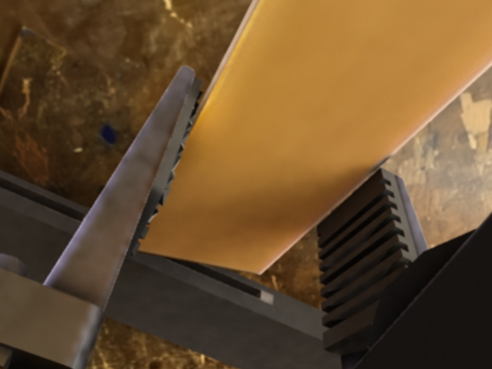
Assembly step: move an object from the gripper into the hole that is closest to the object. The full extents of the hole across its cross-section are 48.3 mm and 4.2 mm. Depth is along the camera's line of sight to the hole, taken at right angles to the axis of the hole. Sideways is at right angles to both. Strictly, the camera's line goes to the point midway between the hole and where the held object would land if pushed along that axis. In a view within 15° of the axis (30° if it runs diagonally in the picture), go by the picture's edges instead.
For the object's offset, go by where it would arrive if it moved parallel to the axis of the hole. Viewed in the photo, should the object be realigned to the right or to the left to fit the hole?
Right

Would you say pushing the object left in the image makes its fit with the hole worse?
Yes

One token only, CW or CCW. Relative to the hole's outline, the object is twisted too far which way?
CCW

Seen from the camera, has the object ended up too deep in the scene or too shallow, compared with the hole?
Too shallow
